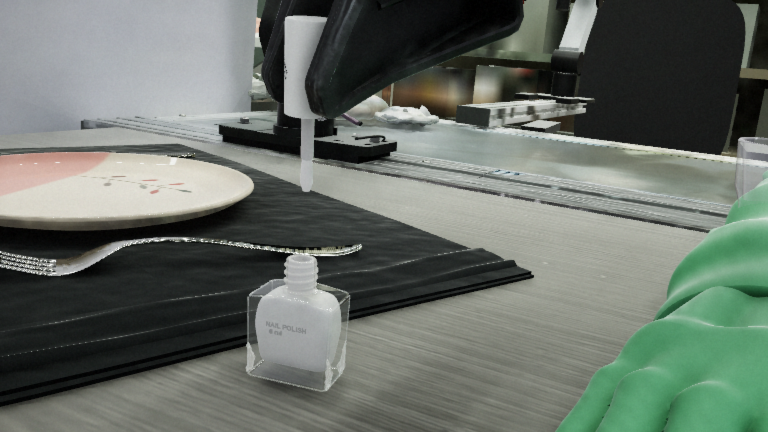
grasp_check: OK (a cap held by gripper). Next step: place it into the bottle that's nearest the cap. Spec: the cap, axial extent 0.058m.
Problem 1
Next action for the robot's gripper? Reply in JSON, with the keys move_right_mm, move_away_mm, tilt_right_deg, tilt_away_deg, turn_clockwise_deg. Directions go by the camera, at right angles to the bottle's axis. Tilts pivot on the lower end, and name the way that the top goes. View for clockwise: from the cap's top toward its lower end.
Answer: {"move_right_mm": -0.4, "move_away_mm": -2.1, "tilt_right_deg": 1, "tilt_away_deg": 8, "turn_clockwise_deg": 0}

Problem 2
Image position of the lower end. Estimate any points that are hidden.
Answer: (306, 190)

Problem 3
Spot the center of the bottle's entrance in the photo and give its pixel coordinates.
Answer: (301, 258)

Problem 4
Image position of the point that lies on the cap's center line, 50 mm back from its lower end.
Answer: (309, 42)

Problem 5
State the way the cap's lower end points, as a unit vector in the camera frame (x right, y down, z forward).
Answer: [-0.06, 0.93, 0.36]

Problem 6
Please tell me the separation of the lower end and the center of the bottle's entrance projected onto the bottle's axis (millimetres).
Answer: 23.7 mm

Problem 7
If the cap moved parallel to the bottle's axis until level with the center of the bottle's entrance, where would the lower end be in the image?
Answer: (302, 256)

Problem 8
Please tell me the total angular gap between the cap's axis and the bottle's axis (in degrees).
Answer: 8°
